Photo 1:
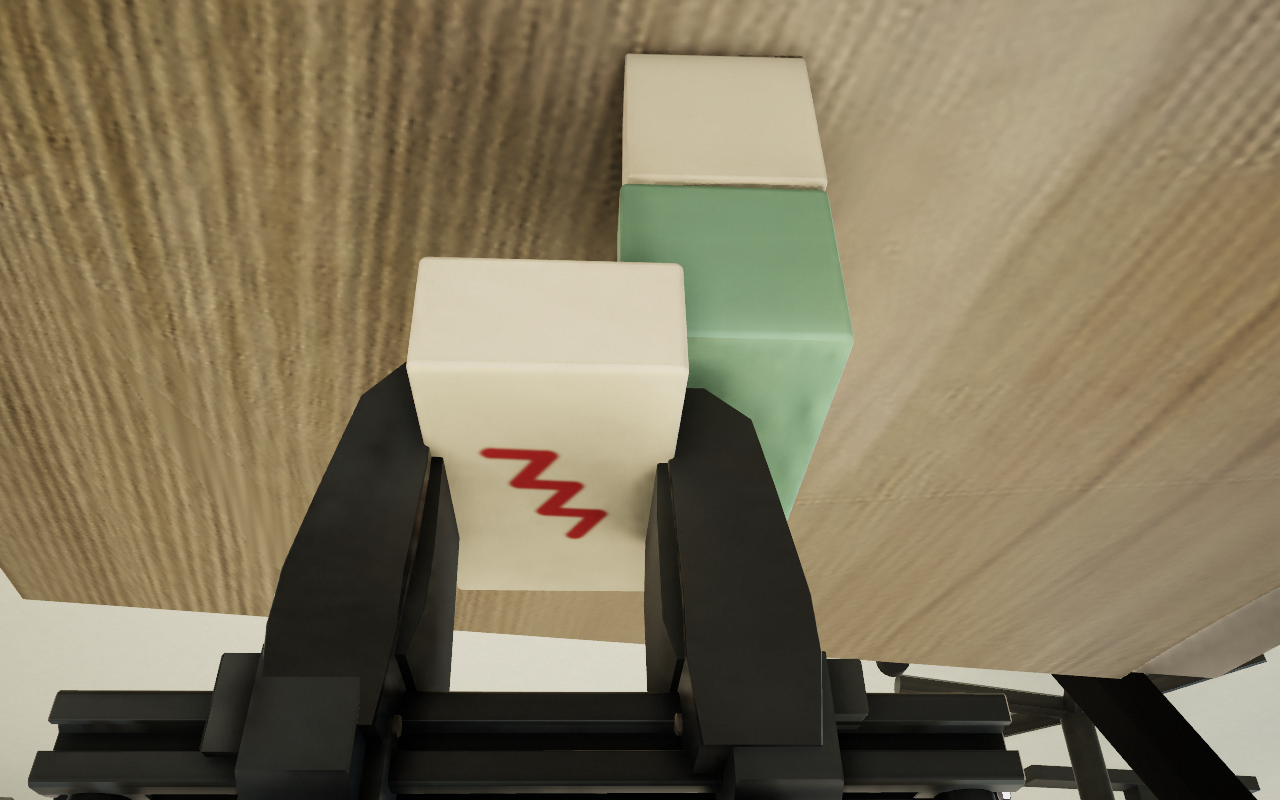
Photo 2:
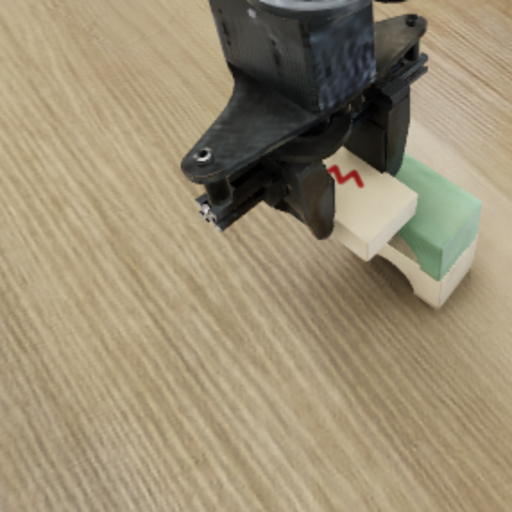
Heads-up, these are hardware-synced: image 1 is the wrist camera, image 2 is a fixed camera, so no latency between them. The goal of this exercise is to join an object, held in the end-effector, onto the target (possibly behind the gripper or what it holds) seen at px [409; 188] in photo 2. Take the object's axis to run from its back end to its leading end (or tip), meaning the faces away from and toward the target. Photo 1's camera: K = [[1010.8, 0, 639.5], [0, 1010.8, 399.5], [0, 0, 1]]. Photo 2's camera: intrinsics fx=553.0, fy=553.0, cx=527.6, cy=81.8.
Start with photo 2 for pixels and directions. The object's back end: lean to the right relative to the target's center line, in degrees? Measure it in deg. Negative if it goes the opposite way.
2
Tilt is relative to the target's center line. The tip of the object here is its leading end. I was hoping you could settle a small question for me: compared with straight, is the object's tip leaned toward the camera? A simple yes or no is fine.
No
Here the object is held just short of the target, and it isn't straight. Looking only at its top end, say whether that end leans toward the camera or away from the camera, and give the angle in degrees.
Toward the camera, 2°
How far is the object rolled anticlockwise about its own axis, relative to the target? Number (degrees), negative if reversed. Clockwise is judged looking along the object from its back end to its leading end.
0
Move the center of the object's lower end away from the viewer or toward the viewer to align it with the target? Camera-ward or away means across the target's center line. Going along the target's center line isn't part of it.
Away
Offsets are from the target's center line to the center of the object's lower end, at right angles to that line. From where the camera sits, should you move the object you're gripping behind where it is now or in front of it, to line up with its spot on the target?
Behind
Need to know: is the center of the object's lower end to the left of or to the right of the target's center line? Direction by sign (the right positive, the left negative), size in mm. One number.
-29.8
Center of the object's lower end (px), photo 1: x=555, y=403
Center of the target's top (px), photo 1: x=712, y=463
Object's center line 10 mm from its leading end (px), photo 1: x=554, y=468
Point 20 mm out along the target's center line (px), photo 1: x=720, y=584
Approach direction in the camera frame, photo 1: [-0.02, -0.82, 0.58]
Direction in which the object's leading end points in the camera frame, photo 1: [-0.02, -0.84, 0.54]
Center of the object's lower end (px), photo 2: x=339, y=197
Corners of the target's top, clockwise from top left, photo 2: x=332, y=175, x=381, y=135, x=484, y=200, x=442, y=250
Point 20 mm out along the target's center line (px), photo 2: x=410, y=160
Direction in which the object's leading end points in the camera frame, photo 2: [-0.21, 0.71, 0.67]
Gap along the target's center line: 2.5 mm
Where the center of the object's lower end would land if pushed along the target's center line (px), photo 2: x=339, y=201
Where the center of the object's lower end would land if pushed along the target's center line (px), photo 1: x=556, y=388
